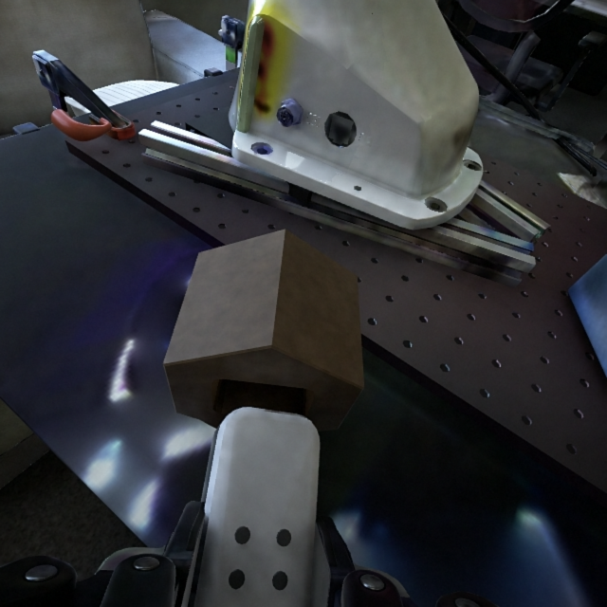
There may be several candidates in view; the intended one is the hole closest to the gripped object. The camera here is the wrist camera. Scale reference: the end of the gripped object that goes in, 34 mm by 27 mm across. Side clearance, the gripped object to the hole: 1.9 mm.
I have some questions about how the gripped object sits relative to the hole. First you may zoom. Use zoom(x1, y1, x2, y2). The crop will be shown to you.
zoom(80, 287, 400, 607)
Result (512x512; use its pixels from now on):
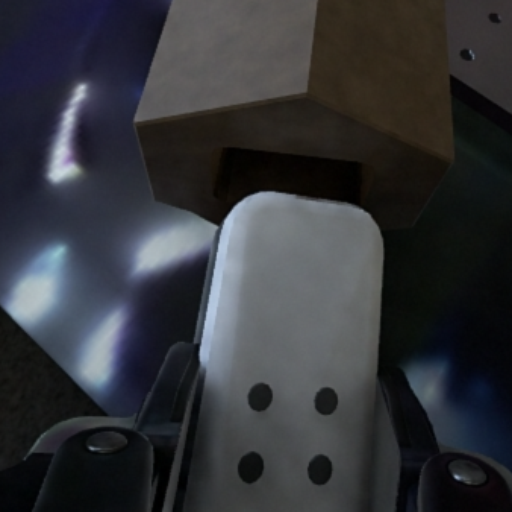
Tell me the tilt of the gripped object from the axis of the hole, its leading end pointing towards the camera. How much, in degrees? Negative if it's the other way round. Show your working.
If it were straight, the gripped object would be seen about 68° from end-on
It's seen about 79° from end-on
Its back end leans 79 - 68 = 11° farther from the camera, so its leading end points closer to the camera
Answer: 11
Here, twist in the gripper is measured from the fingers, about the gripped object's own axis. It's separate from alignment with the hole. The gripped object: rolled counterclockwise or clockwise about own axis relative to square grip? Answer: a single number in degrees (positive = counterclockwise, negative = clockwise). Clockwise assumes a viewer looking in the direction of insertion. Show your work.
Across its leading end, its midline runs from (243, 197) to (354, 212)
Square in the fingers, that would run from (242, 198) to (356, 211)
So it's rolled about 10° clockwise
Answer: -10
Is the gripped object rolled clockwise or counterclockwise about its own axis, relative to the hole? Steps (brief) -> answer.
Across its leading end, its midline runs from (243, 197) to (354, 212)
Matched to the hole, that would run from (242, 198) to (356, 211)
So it's rolled about 10° clockwise
Answer: clockwise
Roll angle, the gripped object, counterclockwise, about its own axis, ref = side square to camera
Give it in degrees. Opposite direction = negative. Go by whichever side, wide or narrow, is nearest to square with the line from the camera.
-12
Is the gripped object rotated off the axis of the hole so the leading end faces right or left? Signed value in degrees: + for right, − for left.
0
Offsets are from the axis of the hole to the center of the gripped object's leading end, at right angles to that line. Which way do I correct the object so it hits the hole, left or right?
left
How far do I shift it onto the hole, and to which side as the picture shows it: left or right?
2.7 mm to the left
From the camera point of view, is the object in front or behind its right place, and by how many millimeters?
In front, 6.3 mm
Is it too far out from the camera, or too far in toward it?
Too far in toward the camera, 6.3 mm.
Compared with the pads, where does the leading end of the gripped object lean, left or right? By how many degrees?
left, 1°
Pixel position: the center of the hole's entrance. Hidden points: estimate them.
(290, 183)
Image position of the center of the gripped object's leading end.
(300, 205)
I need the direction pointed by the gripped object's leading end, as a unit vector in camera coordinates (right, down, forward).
[0.08, -0.88, 0.47]
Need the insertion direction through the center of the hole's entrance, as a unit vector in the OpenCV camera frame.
[0.05, -0.77, 0.63]
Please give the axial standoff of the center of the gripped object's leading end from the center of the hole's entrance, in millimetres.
7.6 mm
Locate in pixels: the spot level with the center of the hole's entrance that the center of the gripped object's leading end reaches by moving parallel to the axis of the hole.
(303, 173)
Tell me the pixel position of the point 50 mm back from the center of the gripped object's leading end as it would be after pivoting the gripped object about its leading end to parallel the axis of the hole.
(269, 486)
